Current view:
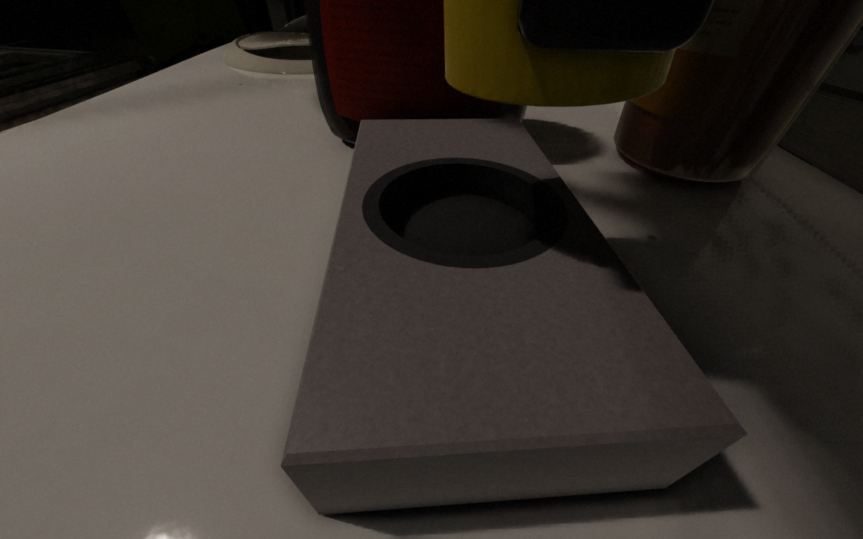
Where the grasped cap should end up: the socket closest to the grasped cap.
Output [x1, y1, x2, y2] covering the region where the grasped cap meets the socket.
[260, 0, 790, 530]
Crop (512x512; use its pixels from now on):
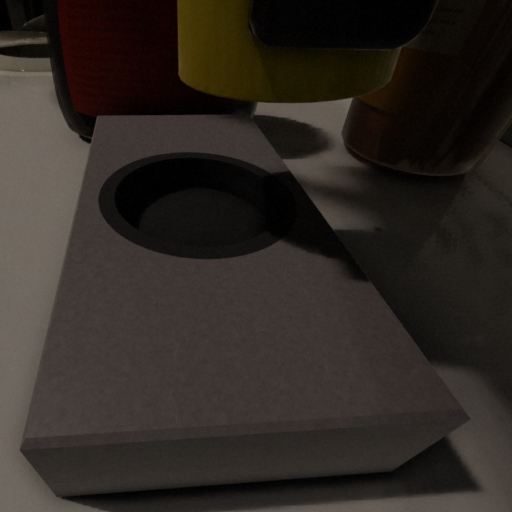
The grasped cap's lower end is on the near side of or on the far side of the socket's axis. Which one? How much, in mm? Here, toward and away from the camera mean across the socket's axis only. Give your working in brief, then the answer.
Lower end at [277, 70], socket at [196, 194]
Gap along the axis ≈ 30.4 mm
Pushed straight in, it lands at [249, 201]
Its miss has a component of 0.6 px to the near side
Scale that way ≈ 1.99 px/mm
Offset = 0.6 / 1.99 = 0.3 mm
Answer: 0.3 mm to the near side
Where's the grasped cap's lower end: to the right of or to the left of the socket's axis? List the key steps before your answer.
Lower end at [277, 70], socket at [196, 194]
Gap along the axis ≈ 30.4 mm
Pushed straight in, it lands at [249, 201]
Its miss has a component of 53.7 px right
Scale that way ≈ 3.81 px/mm
Offset = 53.7 / 3.81 = 14.1 mm
Answer: Right
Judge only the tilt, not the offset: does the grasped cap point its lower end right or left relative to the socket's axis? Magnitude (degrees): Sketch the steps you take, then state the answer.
Lower end at [277, 70]
10 mm back along its center line: [287, 8]
If it were straight, that would be at [291, 8]
The difference has a component of 3.6 px left
At about 5.74 px/mm, that's 3.6 / 5.74 = 0.6 mm
Its tail end leans asin(0.6 / 10) = 3° that way, so its lower end points right
Answer: 3 deg right
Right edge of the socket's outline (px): [280, 204]
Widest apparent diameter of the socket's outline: 165 px
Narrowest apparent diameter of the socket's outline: 88 px
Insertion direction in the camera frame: [-0.02, 0.74, 0.67]
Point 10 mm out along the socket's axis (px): [199, 159]
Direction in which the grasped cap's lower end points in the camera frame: [0.05, 0.74, 0.68]
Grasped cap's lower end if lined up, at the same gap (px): [207, 65]
